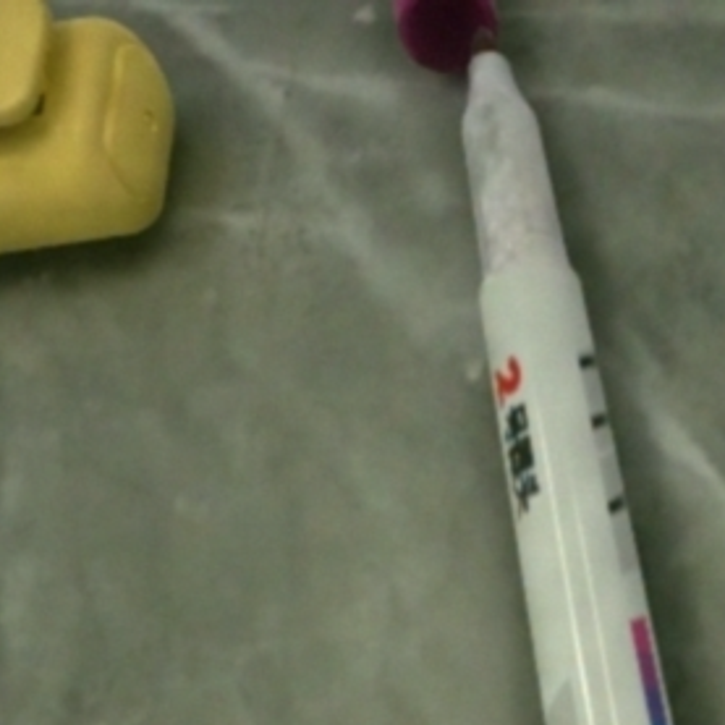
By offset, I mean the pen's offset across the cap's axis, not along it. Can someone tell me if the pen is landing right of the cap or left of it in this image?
It's landing right of it.
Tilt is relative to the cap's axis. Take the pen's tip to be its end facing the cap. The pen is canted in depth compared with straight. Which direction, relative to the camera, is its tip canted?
Away from the camera
